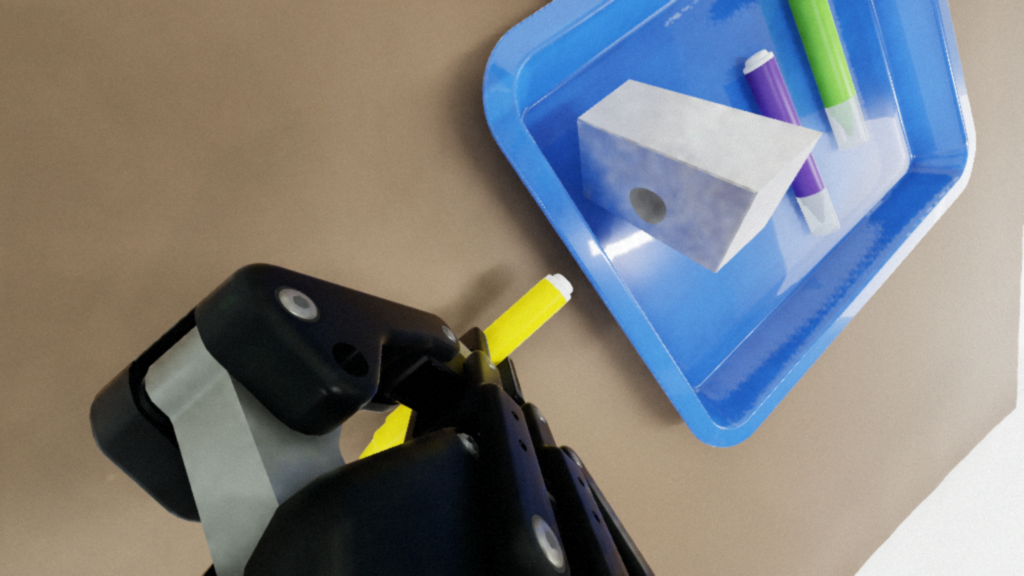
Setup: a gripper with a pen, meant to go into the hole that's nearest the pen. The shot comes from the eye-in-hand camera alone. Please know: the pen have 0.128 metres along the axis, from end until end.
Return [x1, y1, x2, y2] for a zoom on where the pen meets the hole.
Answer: [440, 110, 720, 390]
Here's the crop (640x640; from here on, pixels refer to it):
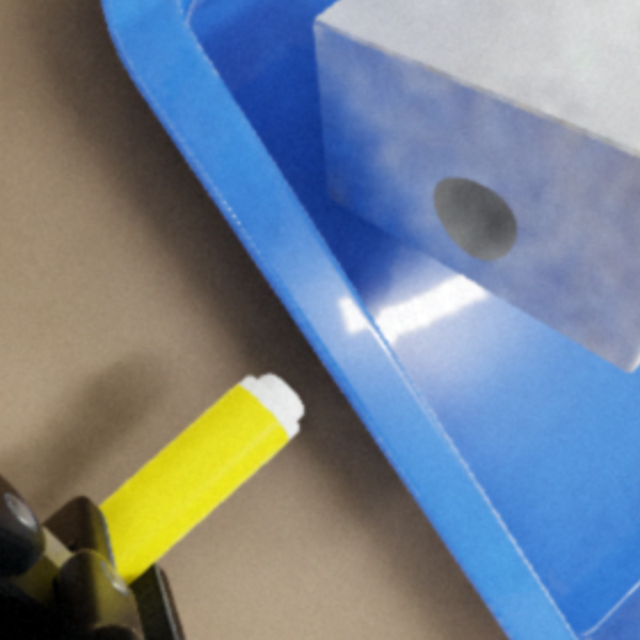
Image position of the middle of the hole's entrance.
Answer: (473, 219)
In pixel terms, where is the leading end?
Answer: (288, 391)
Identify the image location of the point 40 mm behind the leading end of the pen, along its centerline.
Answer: (138, 525)
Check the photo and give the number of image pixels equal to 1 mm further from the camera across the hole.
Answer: 3.3
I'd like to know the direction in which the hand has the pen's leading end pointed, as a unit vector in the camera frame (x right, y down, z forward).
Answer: [0.75, -0.66, 0.05]
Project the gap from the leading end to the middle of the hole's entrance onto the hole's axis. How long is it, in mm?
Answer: 49.2 mm
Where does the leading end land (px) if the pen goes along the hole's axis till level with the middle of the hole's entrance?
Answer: (459, 245)
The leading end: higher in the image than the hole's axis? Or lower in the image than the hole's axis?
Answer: lower
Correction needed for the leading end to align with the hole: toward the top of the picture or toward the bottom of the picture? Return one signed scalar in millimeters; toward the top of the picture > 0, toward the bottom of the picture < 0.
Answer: 2.1
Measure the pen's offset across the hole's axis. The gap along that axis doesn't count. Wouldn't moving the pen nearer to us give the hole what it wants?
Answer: Yes
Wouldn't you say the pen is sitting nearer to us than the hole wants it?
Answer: No
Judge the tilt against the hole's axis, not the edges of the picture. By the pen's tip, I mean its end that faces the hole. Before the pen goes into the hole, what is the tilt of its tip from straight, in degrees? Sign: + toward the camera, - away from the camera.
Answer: +6°
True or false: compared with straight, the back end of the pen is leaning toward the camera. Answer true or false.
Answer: false
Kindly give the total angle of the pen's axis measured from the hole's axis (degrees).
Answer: 7°
